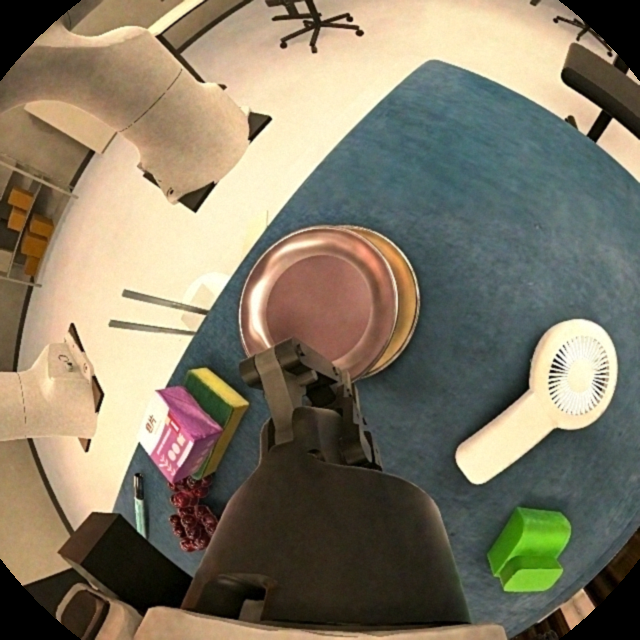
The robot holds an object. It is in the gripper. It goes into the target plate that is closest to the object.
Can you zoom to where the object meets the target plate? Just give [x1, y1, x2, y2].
[220, 170, 530, 480]
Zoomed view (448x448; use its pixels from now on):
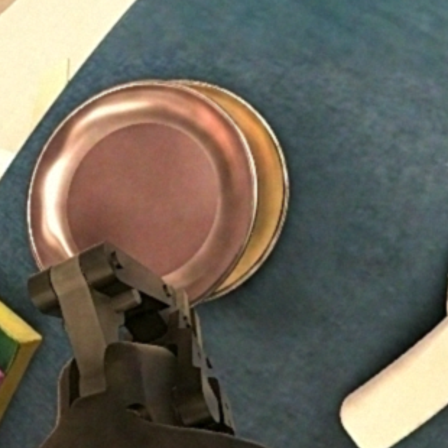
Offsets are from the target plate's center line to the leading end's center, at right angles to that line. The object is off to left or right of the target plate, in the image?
Left
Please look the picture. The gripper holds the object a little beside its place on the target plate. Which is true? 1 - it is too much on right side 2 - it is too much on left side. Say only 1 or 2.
2
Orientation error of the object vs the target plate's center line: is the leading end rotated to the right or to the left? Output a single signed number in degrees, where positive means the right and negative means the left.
+3
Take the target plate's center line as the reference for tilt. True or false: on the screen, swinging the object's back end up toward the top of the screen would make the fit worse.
True
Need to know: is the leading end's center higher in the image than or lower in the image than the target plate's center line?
lower
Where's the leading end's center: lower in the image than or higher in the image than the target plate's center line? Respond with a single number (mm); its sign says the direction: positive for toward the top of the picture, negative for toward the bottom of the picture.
-7.8
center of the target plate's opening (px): (168, 187)
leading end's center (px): (137, 199)
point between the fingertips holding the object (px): (171, 315)
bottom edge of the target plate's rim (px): (168, 302)
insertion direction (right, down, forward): [0.29, 0.12, 0.95]
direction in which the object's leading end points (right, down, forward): [0.35, 0.16, 0.92]
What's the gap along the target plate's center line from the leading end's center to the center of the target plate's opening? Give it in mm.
Unclear at this size: probably 2 to 26 mm. A closer look would settle it.
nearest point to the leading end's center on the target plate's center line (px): (164, 184)
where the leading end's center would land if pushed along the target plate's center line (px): (141, 201)
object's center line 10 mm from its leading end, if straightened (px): (131, 196)
